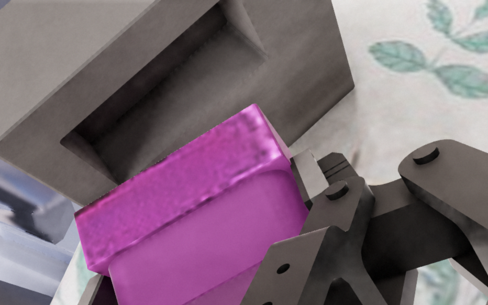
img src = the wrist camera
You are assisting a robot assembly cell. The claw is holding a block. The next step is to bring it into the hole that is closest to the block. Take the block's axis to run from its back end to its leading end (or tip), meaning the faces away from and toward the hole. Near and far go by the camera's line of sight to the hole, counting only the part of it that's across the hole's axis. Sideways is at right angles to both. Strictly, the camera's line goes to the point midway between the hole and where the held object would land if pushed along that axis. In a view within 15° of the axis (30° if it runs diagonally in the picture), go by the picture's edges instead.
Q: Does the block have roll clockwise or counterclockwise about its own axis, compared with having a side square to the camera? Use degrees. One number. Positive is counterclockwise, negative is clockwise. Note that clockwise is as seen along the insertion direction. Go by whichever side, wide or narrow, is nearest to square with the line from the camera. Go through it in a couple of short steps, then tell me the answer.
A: Across its leading end, its midline runs from [102, 229] to [273, 127]
Square to the camera, that would run from [89, 219] to [278, 141]
So it's rolled about 16° counterclockwise
Answer: 16
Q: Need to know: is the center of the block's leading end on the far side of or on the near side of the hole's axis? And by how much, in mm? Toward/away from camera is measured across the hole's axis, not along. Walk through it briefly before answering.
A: Leading end at [185, 179], hole at [172, 96]
Gap along the axis ≈ 19.9 mm
Pushed straight in, it lands at [154, 140]
Its miss has a component of 22.0 px to the far side
Scale that way ≈ 2.0 px/mm
Offset = 22.0 / 2.0 = 11.0 mm
Answer: far side, 11.0 mm
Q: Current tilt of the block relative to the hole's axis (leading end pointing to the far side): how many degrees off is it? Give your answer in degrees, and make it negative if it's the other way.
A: 0
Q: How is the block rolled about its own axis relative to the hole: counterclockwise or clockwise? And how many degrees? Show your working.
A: Across its leading end, its midline runs from [102, 229] to [273, 127]
Matched to the hole, that would run from [100, 227] to [274, 129]
So it's rolled about 3° counterclockwise
Answer: counterclockwise, 3°
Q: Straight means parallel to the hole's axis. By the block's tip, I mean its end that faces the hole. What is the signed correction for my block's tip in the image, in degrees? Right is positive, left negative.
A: -14°
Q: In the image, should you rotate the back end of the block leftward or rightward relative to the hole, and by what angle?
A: Rightward, 14°
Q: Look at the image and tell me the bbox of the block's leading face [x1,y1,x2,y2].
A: [71, 101, 288, 242]
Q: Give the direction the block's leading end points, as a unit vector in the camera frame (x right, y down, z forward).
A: [-0.36, -0.78, 0.52]
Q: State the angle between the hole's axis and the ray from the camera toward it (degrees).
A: 49°
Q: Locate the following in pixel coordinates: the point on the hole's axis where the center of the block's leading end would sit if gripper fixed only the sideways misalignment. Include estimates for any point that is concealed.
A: [207, 134]
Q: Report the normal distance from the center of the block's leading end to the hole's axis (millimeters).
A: 17.7 mm
